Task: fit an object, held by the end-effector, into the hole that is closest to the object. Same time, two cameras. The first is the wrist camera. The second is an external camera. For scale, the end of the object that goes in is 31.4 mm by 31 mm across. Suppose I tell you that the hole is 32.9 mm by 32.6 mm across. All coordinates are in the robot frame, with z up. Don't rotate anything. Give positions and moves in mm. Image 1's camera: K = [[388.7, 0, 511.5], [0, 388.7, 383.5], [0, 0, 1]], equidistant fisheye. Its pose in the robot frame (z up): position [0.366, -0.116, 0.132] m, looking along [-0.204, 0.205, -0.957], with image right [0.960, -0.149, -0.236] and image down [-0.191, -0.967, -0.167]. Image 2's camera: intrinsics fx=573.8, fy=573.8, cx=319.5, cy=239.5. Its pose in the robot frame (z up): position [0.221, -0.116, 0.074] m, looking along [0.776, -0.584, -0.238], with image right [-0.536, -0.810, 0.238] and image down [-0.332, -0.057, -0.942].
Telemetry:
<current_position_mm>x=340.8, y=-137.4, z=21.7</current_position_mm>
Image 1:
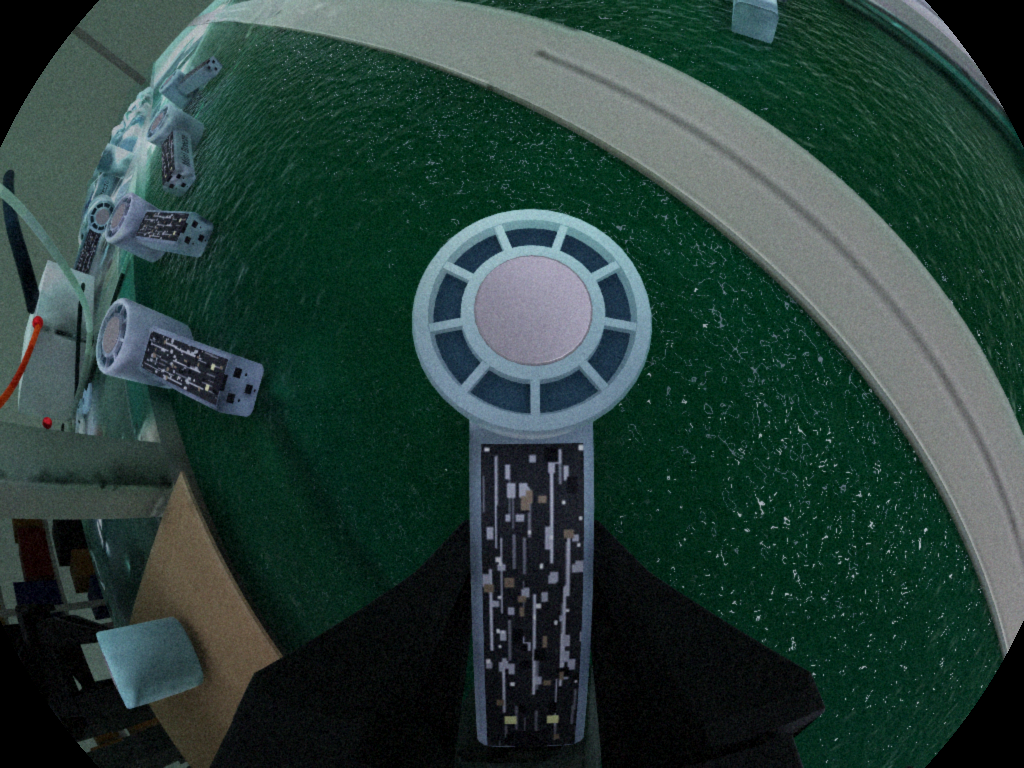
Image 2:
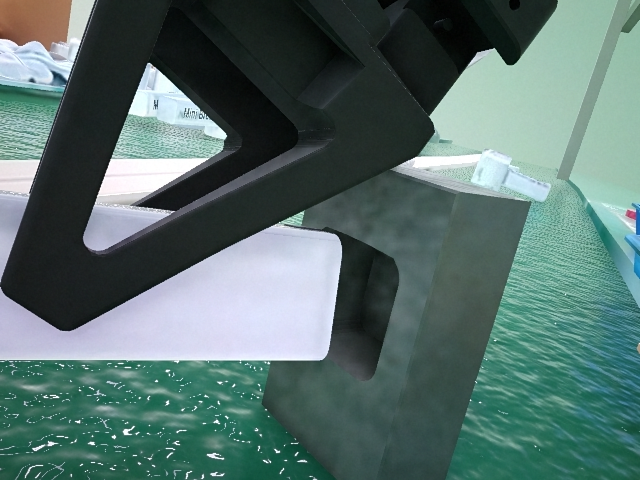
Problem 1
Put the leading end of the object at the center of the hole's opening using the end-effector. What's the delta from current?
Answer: x=-6.2, y=-7.4, z=-0.7
